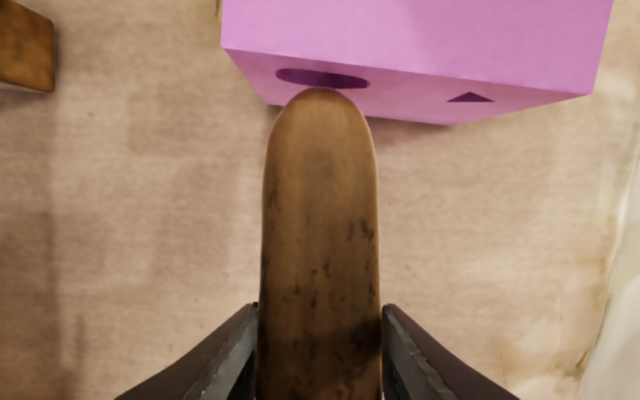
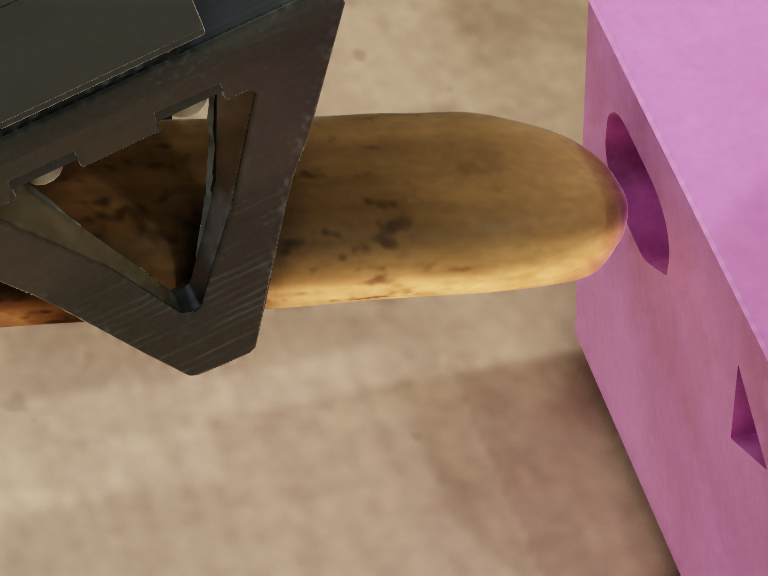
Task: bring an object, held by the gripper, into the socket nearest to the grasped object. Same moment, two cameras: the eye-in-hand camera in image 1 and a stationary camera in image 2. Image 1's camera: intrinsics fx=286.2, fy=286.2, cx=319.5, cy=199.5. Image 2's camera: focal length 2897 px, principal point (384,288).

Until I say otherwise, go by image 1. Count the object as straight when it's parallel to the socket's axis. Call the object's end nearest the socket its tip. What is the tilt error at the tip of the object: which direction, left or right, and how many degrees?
Left, 5°

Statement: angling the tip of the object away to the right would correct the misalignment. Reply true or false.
true

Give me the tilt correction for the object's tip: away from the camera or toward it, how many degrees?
Toward the camera, 15°
